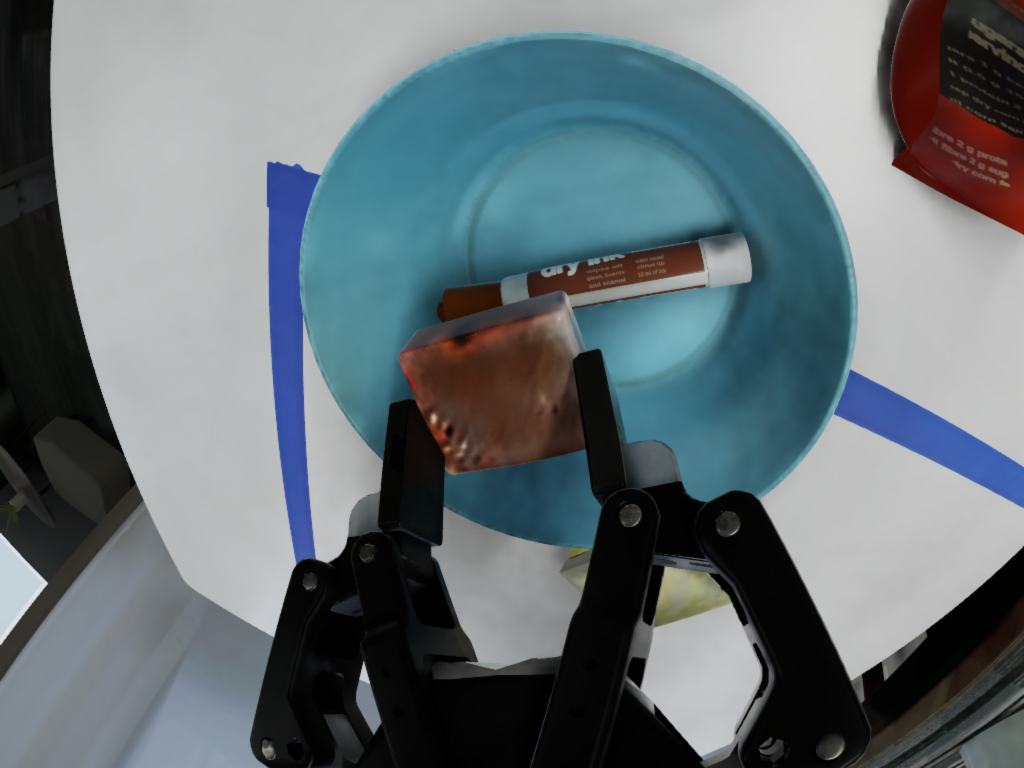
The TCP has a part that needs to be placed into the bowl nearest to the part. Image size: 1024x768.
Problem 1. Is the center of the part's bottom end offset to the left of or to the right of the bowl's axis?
left

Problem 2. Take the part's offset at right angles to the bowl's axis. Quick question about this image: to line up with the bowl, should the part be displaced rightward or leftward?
It should be displaced rightward.

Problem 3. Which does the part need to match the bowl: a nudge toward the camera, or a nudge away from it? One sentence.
It needs a nudge toward the camera.

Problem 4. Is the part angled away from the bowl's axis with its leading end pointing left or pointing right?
left

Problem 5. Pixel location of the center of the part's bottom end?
(506, 375)

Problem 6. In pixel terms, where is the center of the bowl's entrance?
(558, 354)

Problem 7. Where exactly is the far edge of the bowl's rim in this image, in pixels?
(480, 521)

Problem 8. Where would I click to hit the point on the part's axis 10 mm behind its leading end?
(500, 395)

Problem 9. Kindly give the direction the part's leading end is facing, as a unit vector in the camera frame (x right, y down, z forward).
[0.15, -0.56, 0.81]

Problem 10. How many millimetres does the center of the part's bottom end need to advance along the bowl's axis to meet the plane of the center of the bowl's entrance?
6 mm

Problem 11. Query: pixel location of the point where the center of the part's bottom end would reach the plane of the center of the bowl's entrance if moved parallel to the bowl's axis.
(511, 364)
